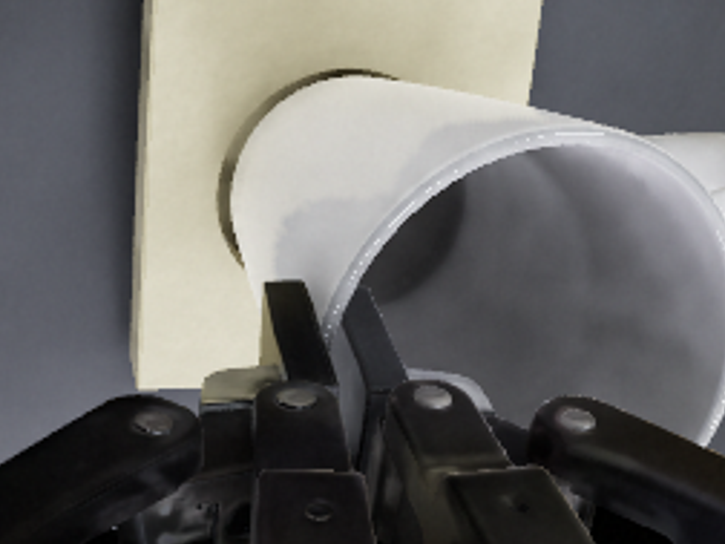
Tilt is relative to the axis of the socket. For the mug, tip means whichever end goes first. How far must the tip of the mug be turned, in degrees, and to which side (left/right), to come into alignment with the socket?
2 degrees, left
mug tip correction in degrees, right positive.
-2
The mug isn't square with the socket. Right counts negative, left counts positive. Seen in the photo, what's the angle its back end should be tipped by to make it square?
-2°
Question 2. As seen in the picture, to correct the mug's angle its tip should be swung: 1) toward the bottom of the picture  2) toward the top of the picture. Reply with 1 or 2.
2
